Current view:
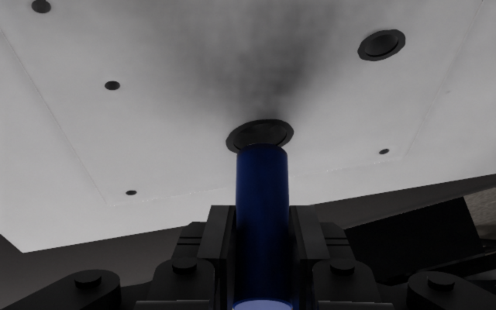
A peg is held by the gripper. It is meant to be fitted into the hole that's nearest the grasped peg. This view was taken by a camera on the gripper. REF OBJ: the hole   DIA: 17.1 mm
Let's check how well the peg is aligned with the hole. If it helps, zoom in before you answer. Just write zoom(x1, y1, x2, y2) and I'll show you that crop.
zoom(110, 10, 410, 310)
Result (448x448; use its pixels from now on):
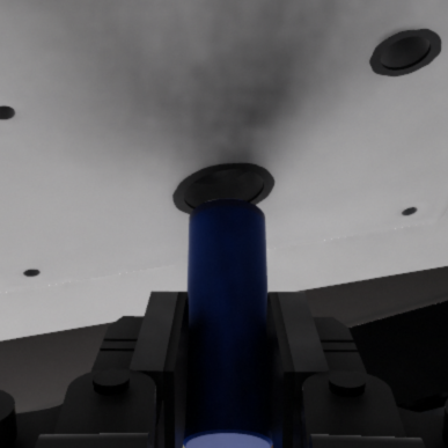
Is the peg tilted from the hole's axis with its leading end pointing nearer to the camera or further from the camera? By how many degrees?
5° further
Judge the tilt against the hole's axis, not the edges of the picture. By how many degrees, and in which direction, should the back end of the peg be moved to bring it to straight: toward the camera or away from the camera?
5°, away from the camera
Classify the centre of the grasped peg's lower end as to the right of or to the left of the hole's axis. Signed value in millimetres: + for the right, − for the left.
-0.5
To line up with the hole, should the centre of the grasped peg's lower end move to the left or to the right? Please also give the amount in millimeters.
0.5 mm right
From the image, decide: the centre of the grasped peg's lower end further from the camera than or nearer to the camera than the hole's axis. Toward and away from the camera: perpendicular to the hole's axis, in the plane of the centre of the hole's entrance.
further
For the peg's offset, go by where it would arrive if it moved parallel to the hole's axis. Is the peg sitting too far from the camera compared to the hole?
Yes
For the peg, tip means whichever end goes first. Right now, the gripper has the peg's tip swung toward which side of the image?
Right
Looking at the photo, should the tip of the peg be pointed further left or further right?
It should be pointed further left.
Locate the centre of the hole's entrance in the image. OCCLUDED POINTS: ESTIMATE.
[224, 191]
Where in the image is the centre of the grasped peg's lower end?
[227, 218]
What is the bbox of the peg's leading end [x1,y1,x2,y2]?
[189, 196, 265, 237]
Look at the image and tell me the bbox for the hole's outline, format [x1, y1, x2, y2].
[183, 169, 264, 212]
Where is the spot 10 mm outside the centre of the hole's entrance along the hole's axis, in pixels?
[232, 233]
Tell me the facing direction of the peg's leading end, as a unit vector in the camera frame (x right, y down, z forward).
[0.01, -0.84, 0.54]
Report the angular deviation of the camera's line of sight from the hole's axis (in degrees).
60
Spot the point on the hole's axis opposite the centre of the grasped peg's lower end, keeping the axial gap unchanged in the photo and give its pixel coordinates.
[227, 208]
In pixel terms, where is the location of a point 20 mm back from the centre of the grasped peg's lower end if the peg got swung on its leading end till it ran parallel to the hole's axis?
[245, 304]
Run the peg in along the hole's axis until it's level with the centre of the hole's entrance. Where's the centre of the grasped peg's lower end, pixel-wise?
[223, 201]
